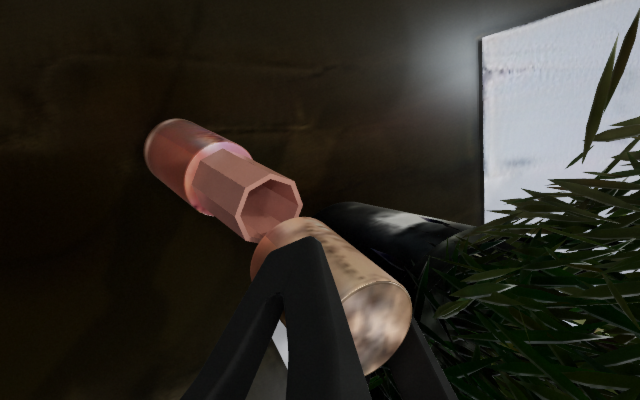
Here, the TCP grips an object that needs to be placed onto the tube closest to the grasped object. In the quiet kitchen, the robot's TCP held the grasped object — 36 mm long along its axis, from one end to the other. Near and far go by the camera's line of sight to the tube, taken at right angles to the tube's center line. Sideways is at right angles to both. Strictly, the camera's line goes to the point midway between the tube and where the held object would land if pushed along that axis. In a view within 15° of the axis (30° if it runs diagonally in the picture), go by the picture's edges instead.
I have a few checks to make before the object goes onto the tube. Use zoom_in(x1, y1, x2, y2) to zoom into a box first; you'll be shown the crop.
zoom_in(180, 60, 450, 330)
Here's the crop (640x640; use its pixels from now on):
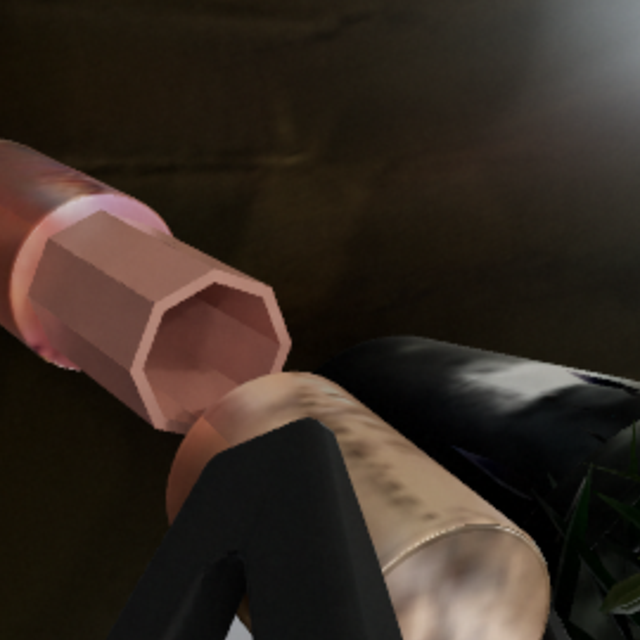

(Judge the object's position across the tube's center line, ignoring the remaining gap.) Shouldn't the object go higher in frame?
Yes

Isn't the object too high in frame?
No

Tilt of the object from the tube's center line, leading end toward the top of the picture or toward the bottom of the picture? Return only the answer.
up

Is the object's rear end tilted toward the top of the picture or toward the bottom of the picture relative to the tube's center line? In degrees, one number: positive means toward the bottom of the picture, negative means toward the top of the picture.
5

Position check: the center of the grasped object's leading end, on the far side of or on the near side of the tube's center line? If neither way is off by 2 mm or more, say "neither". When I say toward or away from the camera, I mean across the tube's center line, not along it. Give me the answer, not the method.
far side

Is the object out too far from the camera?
Yes

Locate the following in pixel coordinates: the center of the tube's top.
[214, 356]

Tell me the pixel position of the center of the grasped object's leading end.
[268, 472]

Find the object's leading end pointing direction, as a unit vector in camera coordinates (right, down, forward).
[-0.50, -0.36, 0.79]

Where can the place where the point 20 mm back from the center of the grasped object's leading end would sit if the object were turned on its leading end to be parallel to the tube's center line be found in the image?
[367, 545]

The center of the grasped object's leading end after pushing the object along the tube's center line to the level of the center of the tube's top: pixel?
[239, 451]
